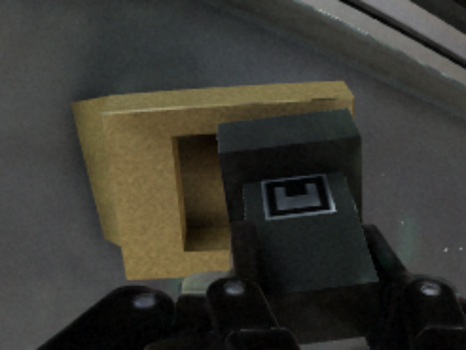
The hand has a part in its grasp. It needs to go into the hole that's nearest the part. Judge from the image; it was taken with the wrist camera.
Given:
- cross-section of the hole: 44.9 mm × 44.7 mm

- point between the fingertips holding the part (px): (301, 250)

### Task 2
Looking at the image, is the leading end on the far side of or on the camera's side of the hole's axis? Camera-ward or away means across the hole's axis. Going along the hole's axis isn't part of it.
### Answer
camera's side

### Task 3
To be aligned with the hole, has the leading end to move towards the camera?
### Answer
no
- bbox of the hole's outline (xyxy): [171, 128, 307, 252]
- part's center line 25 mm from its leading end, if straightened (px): (296, 205)

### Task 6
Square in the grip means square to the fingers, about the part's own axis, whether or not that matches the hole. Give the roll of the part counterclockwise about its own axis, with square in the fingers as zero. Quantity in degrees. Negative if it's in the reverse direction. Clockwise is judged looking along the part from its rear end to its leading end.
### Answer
10.4

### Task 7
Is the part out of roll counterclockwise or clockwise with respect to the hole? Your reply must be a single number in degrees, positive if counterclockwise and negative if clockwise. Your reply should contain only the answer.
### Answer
4.1

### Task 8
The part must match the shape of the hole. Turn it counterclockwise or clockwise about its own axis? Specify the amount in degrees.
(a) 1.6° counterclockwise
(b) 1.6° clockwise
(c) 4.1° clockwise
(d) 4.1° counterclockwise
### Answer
c
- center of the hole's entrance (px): (242, 193)
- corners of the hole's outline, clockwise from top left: (171, 136), (305, 128), (307, 245), (183, 252)
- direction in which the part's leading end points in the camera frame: [0.02, -0.56, 0.83]
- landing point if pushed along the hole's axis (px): (287, 163)

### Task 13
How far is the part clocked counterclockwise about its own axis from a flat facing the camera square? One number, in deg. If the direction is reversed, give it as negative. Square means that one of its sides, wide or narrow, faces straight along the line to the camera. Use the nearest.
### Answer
-5.3

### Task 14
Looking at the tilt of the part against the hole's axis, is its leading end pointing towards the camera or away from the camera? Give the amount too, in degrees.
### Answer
8.4° towards

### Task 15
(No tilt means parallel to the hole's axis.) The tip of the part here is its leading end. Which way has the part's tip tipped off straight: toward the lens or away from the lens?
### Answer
Toward the lens, by 8.4°.
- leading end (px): (288, 171)
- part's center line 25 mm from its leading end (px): (297, 215)
